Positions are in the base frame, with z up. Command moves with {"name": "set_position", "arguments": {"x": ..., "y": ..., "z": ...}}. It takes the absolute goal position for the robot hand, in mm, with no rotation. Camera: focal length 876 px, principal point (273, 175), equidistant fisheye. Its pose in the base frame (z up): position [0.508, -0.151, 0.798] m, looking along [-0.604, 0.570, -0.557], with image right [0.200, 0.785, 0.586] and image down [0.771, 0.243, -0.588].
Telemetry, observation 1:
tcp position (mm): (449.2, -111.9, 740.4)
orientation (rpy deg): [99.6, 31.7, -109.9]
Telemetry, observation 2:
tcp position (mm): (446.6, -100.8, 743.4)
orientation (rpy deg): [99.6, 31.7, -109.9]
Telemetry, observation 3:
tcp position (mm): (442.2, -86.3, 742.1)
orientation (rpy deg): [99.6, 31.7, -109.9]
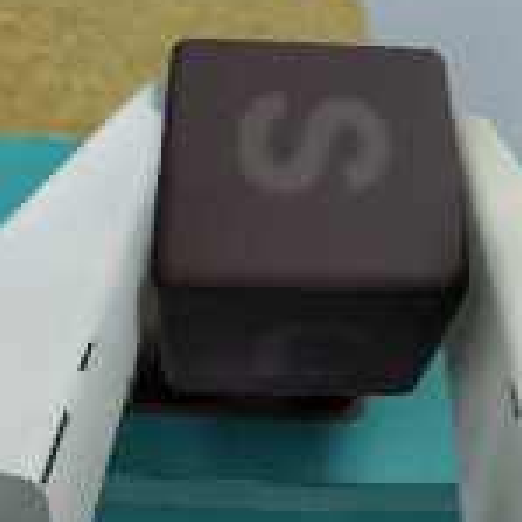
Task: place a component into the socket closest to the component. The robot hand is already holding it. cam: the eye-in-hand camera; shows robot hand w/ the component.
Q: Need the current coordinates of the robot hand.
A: (442.2, -86.3, 742.1)
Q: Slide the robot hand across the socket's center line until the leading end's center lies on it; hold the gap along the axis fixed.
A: {"name": "set_position", "arguments": {"x": 437.7, "y": -91.7, "z": 738.9}}
